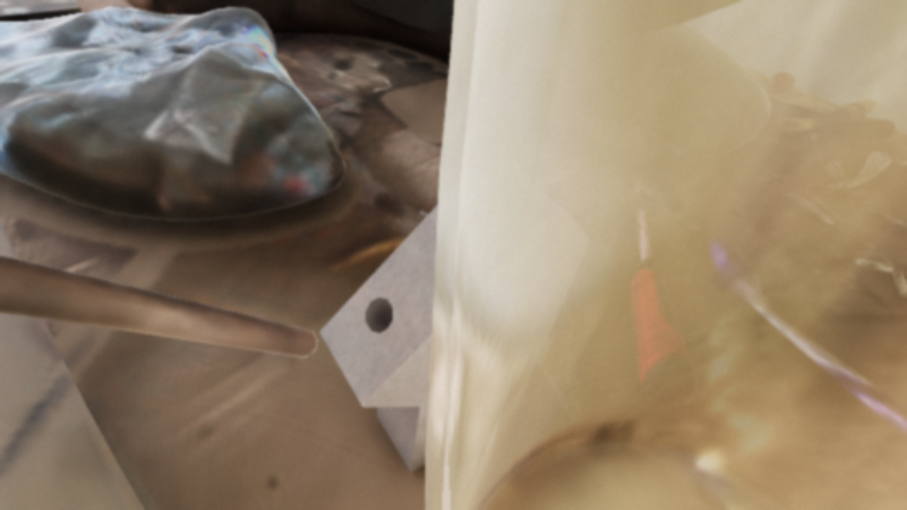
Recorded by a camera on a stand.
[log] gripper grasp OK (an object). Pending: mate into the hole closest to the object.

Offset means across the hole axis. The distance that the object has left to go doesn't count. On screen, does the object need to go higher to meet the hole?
Yes

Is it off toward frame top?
No

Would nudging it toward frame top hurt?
No
